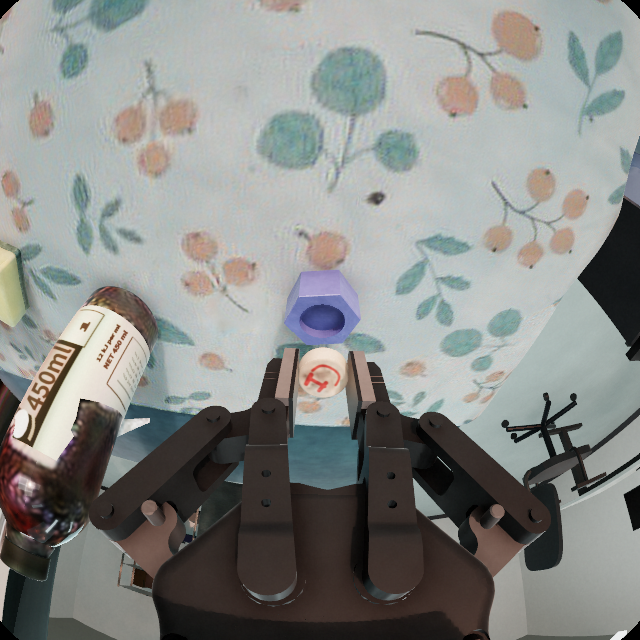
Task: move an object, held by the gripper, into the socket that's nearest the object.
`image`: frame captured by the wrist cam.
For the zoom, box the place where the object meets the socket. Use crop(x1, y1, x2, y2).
crop(250, 280, 400, 430)
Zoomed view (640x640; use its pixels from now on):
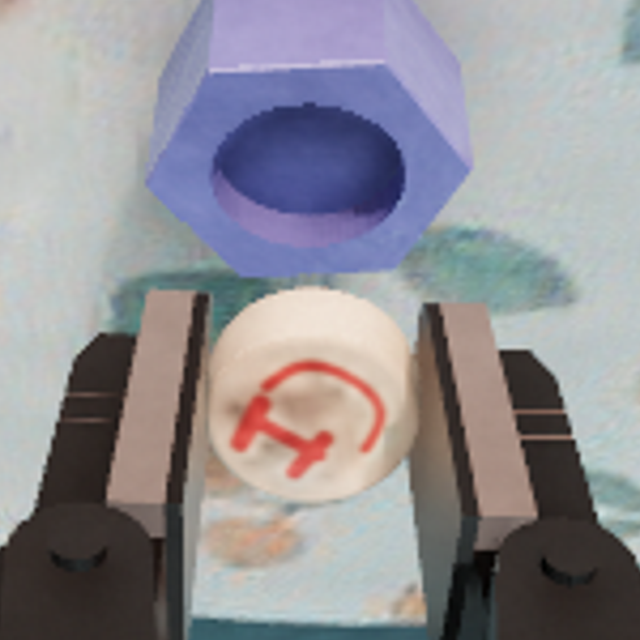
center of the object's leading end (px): (312, 371)
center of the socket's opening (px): (308, 179)
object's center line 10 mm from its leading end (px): (312, 424)
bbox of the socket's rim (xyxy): [210, 104, 405, 246]
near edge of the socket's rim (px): (308, 104)
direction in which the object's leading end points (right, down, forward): [0.01, -0.43, 0.90]
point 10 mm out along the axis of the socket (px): (307, 234)
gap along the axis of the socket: 31.8 mm
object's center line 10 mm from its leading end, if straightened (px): (311, 443)
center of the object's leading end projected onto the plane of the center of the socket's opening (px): (312, 180)

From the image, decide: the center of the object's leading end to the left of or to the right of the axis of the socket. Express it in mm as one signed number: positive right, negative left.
0.6

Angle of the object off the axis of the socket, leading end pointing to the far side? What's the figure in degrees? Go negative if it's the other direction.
18
